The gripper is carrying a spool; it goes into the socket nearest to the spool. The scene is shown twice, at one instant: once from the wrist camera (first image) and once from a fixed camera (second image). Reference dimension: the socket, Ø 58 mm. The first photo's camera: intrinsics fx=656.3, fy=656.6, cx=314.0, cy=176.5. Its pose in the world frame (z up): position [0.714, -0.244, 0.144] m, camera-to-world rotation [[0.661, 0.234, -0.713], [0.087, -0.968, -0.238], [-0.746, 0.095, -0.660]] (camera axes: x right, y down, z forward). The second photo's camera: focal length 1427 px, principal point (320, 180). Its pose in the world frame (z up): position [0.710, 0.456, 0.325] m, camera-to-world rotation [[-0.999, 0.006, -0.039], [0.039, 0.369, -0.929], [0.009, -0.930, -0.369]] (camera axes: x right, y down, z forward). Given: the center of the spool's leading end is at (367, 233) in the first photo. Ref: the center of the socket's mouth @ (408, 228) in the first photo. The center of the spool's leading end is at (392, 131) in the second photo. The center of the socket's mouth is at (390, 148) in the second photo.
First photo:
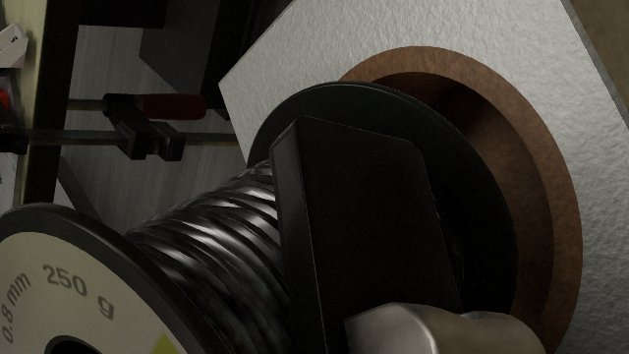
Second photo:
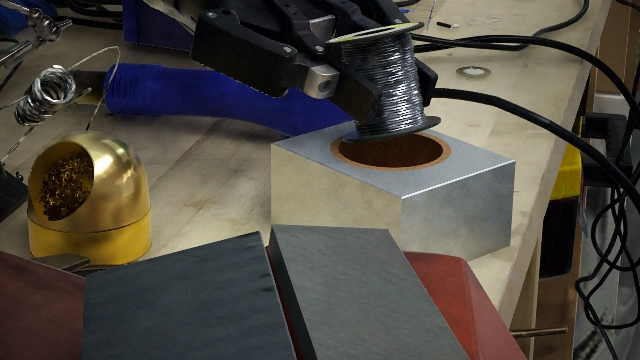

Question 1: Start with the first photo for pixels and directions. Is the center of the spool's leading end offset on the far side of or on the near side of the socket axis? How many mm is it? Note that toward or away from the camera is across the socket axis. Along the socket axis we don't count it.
0 mm

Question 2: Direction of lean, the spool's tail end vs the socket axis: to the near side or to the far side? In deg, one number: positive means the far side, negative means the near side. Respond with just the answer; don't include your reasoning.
-5

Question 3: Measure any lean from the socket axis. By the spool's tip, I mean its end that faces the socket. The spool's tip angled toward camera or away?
away

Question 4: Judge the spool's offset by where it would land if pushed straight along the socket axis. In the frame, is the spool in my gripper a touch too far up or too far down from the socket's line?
up
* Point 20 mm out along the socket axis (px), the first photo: (330, 246)
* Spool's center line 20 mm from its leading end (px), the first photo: (297, 285)
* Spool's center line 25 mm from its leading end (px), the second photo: (383, 86)
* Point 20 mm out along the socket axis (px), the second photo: (391, 114)
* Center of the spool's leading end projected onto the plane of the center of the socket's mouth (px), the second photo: (391, 149)
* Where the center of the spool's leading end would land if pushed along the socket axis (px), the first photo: (406, 224)

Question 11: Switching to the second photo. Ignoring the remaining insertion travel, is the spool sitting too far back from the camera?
No.

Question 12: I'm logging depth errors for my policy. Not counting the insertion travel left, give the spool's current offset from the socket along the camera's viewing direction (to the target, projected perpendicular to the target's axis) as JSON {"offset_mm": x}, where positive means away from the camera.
{"offset_mm": -1}

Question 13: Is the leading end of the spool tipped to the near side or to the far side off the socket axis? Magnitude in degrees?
Near side, 11 deg

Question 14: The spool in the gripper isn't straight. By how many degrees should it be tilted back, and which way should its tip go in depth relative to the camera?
11°, tip away from the camera
